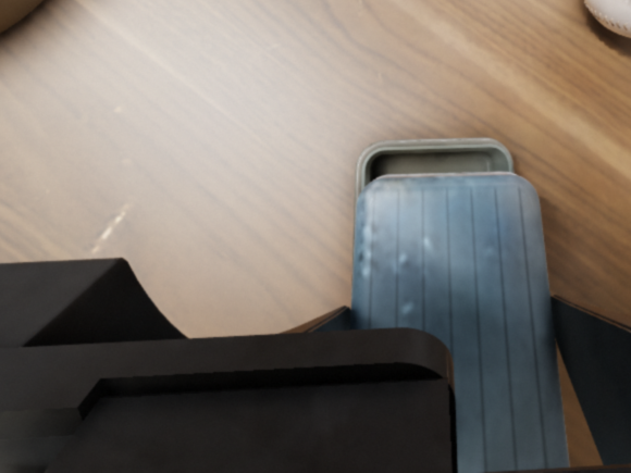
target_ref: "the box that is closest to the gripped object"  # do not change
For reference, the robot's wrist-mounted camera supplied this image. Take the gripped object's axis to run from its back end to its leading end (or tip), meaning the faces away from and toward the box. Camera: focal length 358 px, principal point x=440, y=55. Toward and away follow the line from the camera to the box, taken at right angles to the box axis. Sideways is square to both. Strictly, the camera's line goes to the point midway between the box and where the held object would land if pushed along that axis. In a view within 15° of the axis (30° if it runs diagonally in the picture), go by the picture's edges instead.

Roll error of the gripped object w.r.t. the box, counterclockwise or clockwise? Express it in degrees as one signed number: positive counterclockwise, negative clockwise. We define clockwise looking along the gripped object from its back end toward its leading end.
-1
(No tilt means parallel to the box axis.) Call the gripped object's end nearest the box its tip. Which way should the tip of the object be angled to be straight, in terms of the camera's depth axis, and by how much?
Toward the camera, 9°
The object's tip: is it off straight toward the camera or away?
Away, by 9°.
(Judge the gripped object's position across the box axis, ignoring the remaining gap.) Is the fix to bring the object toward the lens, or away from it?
Toward the lens, 13.6 mm.
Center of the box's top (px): x=442, y=276
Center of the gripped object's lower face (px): x=450, y=326
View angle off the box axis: 19°
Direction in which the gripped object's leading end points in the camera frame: [0.00, 0.35, 0.94]
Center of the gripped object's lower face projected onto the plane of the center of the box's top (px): x=445, y=314
